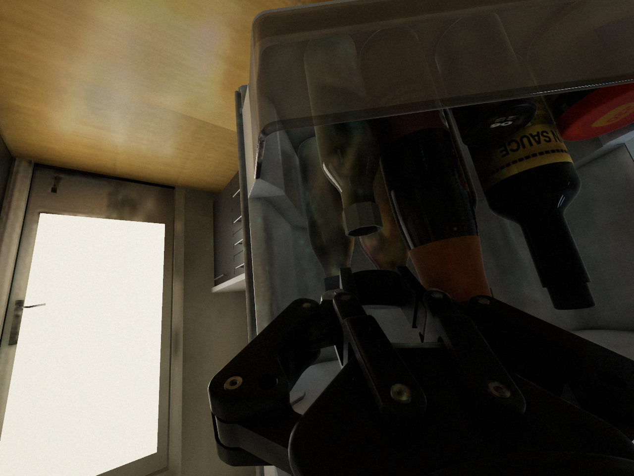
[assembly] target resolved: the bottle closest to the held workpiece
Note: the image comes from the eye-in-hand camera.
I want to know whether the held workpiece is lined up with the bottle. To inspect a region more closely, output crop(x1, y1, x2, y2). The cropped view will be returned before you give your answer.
crop(320, 210, 440, 330)
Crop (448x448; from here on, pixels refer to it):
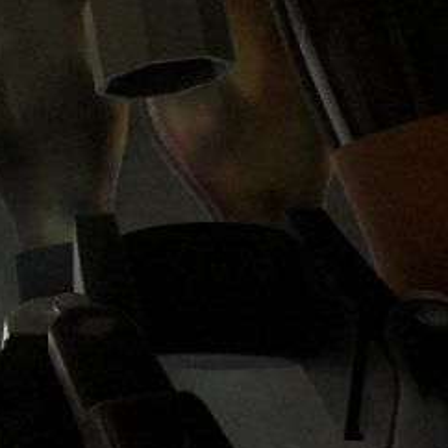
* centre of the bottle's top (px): (164, 80)
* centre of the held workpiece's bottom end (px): (205, 241)
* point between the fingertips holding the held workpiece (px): (193, 264)
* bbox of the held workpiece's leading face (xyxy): [114, 220, 301, 258]
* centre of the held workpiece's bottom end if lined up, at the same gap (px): (196, 244)
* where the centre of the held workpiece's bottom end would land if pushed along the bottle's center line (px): (171, 73)
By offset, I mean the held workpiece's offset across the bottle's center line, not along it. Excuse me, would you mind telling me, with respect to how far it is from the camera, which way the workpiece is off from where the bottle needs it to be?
Too near the camera
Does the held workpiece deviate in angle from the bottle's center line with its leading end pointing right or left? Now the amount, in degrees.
right, 9 degrees
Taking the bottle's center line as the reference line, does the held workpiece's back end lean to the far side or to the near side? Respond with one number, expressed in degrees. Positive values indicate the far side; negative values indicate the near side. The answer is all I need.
-7
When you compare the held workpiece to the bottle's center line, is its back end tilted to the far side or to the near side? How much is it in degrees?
near side, 7 degrees
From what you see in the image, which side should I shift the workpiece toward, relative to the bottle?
The left
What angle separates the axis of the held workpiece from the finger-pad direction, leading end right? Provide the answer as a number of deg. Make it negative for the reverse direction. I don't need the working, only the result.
2
